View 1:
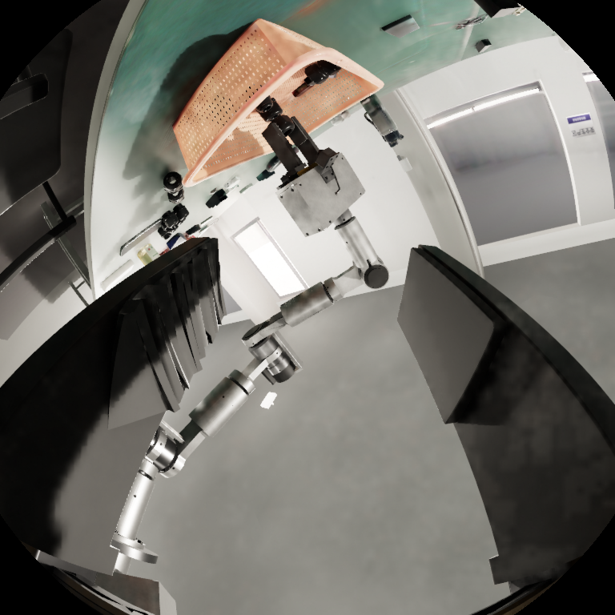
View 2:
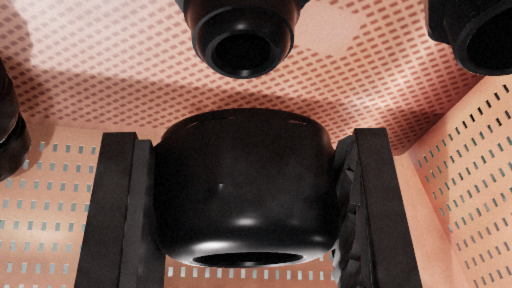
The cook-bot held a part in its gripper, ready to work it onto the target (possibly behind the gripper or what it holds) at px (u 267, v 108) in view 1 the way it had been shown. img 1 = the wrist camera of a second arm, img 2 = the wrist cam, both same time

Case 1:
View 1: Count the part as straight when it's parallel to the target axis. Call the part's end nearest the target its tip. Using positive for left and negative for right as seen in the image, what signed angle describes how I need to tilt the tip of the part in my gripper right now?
-7°
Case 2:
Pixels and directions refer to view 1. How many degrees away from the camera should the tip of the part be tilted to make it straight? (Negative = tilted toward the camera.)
-5°
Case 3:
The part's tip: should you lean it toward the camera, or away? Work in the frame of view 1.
toward
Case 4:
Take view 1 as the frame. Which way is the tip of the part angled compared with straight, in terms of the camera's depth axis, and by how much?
Away from the camera, 5°
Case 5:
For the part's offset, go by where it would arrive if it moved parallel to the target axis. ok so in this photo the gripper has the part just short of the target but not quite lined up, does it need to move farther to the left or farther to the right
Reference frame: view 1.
farther to the right
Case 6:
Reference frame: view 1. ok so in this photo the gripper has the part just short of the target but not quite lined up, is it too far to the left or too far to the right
too far to the left
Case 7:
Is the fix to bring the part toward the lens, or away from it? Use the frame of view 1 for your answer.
Toward the lens, 2.4 mm.
